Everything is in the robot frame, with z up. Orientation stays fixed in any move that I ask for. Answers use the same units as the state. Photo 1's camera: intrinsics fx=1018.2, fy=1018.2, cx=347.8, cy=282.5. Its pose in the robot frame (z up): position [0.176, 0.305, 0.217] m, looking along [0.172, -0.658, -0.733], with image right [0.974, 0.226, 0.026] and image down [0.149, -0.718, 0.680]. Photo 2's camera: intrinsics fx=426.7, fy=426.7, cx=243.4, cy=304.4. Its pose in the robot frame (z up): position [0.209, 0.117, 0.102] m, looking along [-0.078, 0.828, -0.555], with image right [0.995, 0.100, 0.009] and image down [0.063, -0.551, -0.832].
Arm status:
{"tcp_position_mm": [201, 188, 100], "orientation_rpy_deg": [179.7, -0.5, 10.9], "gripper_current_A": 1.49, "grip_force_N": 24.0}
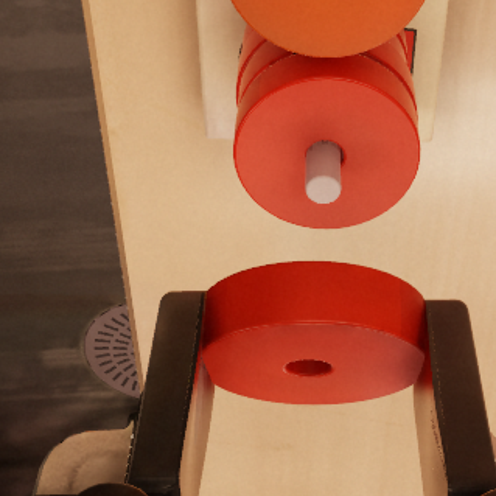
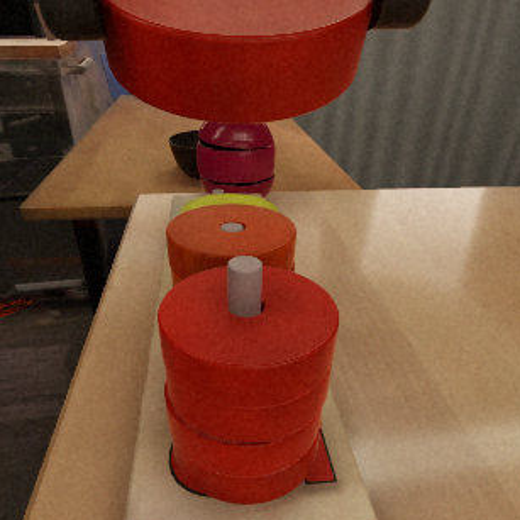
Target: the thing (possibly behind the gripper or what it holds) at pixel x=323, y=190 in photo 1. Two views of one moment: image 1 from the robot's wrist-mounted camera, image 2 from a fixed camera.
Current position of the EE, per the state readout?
[201, 188, 100]
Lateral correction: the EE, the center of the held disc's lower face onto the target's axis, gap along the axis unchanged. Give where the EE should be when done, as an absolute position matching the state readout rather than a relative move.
[203, 186, 100]
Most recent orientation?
[179.7, -0.5, 10.9]
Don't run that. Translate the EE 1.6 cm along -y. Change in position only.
[0, -16, 0]
